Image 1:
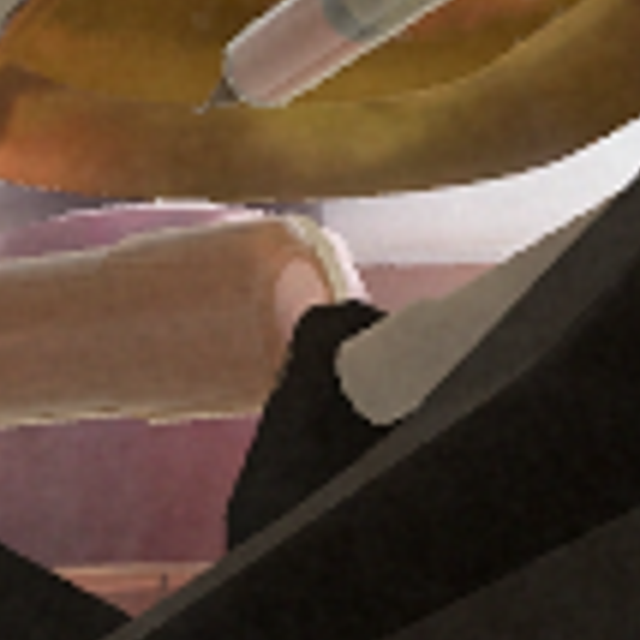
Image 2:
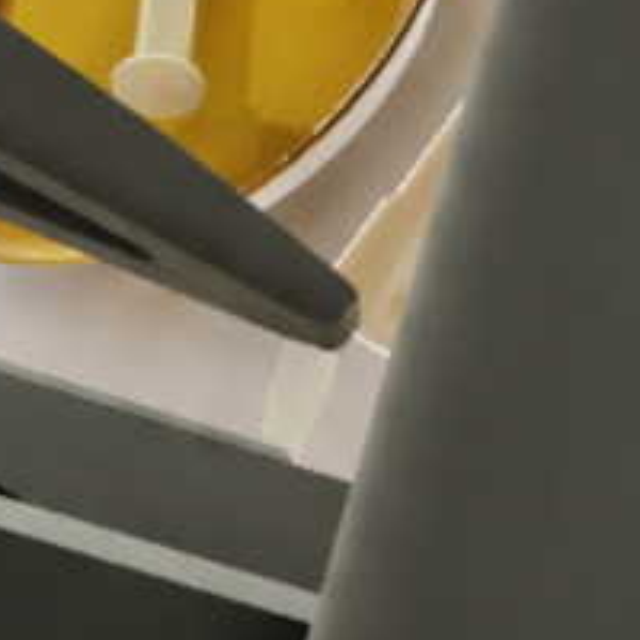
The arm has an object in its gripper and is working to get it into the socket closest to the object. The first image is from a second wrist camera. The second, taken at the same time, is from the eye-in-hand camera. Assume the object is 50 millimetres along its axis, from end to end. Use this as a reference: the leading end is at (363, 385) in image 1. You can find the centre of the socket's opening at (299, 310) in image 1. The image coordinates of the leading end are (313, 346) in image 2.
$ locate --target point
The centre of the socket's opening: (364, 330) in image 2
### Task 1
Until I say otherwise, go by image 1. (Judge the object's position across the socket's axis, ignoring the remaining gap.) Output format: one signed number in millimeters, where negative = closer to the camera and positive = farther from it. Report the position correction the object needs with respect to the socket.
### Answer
0.9

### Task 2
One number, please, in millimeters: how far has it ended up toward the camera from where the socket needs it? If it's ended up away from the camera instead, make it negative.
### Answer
+0.9 mm

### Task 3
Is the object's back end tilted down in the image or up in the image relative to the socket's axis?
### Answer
Up

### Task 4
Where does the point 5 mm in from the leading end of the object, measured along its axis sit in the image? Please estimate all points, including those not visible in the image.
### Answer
(443, 337)

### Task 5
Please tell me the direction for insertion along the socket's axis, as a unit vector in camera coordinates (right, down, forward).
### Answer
[-0.85, 0.25, 0.47]

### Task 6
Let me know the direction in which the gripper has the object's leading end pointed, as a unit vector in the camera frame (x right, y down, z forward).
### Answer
[-0.74, 0.54, 0.40]

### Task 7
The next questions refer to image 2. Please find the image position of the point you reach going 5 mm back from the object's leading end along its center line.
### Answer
(291, 411)

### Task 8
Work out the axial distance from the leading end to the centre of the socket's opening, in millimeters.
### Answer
3.3 mm

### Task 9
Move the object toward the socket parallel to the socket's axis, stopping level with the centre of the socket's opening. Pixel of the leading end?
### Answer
(338, 307)

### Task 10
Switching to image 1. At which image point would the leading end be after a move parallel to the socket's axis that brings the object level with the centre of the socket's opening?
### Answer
(302, 394)

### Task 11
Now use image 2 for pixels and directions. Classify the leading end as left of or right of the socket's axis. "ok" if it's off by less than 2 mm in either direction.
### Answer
Left

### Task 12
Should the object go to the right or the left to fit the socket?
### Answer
It should go to the right.

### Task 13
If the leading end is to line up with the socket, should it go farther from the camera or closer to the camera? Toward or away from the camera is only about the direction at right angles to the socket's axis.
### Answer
Farther

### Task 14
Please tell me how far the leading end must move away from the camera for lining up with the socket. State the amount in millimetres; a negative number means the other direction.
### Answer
3.1
